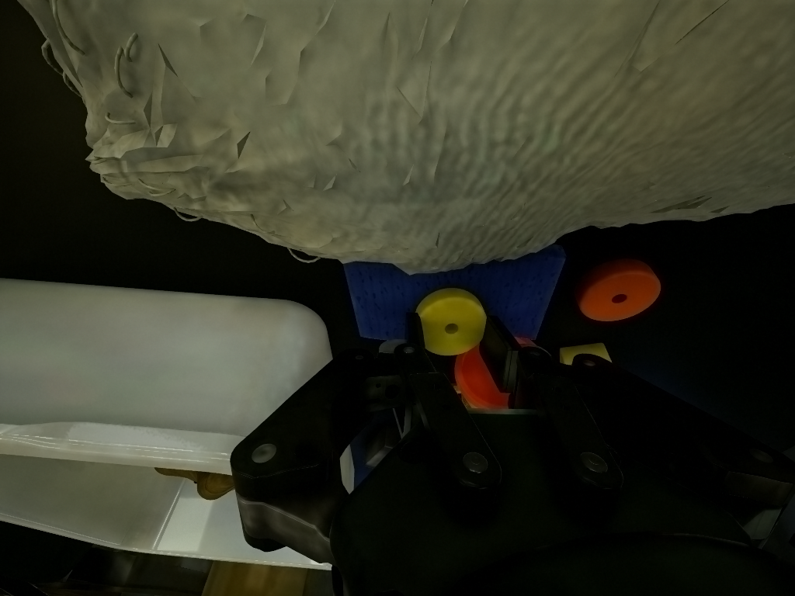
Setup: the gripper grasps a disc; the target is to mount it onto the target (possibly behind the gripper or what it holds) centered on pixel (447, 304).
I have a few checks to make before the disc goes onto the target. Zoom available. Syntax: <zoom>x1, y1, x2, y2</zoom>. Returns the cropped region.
<zoom>320, 100, 710, 490</zoom>
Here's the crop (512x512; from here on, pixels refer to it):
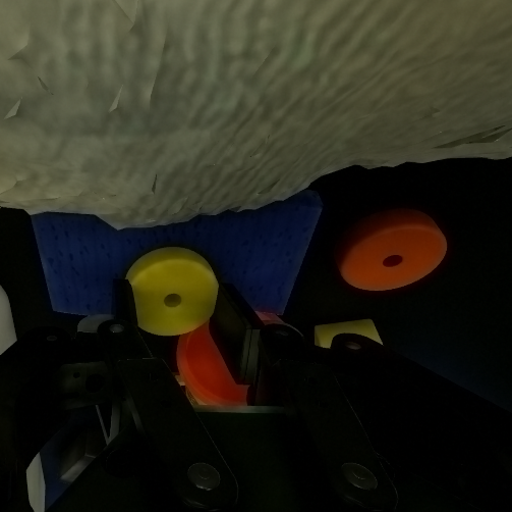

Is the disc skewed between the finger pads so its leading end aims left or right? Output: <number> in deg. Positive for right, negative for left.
-1

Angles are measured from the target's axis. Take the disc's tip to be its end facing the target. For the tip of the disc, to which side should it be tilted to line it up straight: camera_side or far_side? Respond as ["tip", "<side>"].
["tip", "camera_side"]

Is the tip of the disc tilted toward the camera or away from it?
away

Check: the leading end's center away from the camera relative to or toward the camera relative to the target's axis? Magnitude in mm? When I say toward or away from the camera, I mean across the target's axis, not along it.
Away, 1.6 mm

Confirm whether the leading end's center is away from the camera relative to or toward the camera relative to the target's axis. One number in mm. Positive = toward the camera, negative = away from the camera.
-1.6

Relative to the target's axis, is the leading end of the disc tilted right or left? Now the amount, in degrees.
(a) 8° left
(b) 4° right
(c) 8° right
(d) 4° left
a

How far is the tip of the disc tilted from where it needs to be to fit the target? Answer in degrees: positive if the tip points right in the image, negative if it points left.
-8°
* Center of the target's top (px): x=167, y=268
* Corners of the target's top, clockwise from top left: x=21, y=211, x=327, y=198, x=289, y=316, x=55, y=318
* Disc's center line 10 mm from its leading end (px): x=172, y=299
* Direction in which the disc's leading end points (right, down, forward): [-0.02, -0.52, 0.86]
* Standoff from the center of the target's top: 7.3 mm
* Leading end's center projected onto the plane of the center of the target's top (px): x=167, y=271
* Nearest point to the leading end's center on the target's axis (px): x=168, y=282
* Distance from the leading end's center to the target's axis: 1.6 mm
